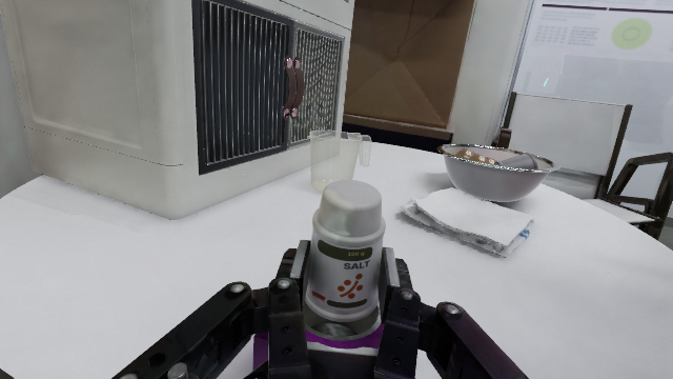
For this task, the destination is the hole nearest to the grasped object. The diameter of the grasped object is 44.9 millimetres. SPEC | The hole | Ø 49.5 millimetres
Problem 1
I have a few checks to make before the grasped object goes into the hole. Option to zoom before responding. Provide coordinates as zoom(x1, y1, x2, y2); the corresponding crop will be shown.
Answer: zoom(180, 119, 440, 379)
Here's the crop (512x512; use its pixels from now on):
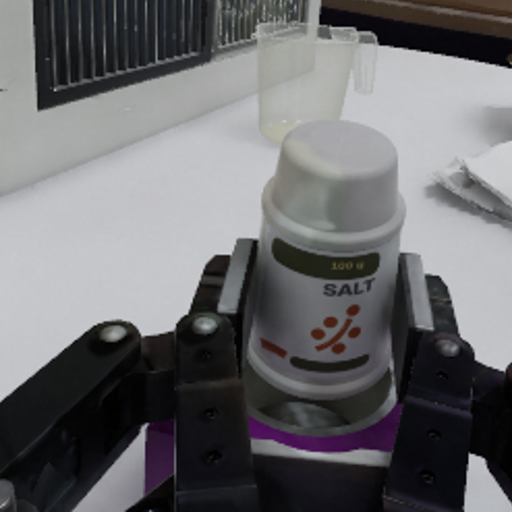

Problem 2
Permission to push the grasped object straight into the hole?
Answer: Not yet. Swing the grasped object's top 8° further from the camera, pivoting on its lower end. Then push it straight in.

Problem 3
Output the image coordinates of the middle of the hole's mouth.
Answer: (310, 366)

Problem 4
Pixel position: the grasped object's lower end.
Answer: (317, 341)

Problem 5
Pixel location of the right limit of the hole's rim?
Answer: (391, 378)

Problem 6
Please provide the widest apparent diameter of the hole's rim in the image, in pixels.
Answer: 164

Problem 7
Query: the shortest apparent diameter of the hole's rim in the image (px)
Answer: 108

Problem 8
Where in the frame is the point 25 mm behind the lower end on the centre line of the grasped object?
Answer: (325, 275)

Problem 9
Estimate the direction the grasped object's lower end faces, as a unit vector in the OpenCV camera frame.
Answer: [-0.08, 0.89, 0.45]

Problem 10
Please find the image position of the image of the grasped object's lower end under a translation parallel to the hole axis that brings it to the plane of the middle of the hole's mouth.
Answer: (314, 367)

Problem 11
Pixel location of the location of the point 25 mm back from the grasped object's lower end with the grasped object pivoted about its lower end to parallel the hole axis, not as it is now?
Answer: (326, 268)
